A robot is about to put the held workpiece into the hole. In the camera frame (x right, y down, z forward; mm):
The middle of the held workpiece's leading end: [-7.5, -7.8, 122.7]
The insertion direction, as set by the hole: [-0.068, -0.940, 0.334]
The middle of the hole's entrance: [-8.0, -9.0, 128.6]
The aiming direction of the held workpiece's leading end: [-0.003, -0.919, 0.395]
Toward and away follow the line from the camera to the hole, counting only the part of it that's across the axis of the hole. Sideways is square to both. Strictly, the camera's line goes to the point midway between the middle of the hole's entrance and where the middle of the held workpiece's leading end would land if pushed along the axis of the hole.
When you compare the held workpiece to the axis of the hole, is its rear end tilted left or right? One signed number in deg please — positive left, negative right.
4

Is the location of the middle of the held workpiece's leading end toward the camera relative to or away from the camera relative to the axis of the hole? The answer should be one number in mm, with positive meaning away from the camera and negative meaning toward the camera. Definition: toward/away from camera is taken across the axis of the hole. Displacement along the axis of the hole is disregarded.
-5.1

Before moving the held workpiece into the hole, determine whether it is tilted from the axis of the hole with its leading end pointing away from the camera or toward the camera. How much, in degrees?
Away, 4°
